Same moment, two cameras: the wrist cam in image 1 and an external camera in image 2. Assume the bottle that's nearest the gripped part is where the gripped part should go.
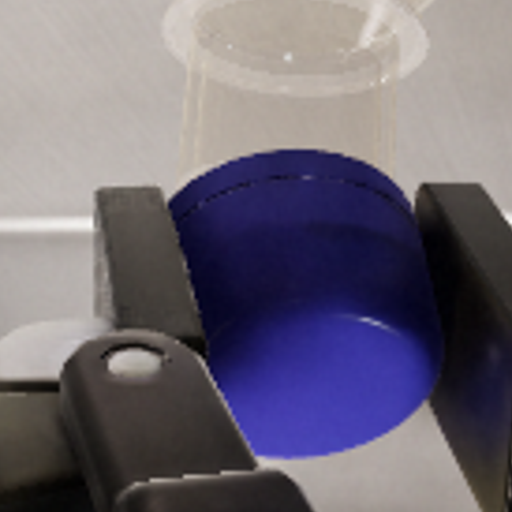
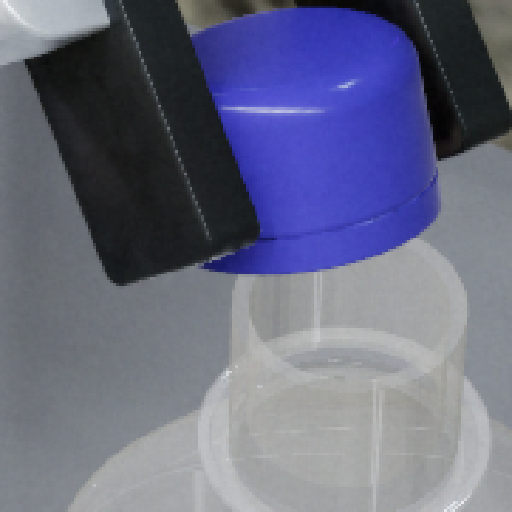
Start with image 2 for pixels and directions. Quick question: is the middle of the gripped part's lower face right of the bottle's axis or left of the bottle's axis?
Left

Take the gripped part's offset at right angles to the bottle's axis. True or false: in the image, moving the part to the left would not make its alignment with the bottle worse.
False

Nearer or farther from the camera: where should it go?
nearer

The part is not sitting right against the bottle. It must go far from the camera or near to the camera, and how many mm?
Near to the camera, by 4.7 mm.

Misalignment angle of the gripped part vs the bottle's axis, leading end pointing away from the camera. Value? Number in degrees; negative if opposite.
-24
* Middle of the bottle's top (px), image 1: (282, 199)
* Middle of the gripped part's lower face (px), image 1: (279, 243)
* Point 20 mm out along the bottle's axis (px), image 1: (271, 367)
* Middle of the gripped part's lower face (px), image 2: (303, 220)
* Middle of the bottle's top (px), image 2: (349, 305)
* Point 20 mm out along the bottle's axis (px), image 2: (354, 174)
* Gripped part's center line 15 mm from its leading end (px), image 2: (284, 90)
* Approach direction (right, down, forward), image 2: [-0.02, 0.70, 0.71]
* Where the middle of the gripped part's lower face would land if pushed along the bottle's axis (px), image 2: (301, 271)
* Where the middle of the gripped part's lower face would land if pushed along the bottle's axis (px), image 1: (284, 177)

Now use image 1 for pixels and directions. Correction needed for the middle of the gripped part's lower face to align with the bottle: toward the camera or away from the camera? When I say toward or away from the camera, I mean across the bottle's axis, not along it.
Away

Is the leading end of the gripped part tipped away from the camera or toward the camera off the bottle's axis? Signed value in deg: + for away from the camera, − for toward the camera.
23
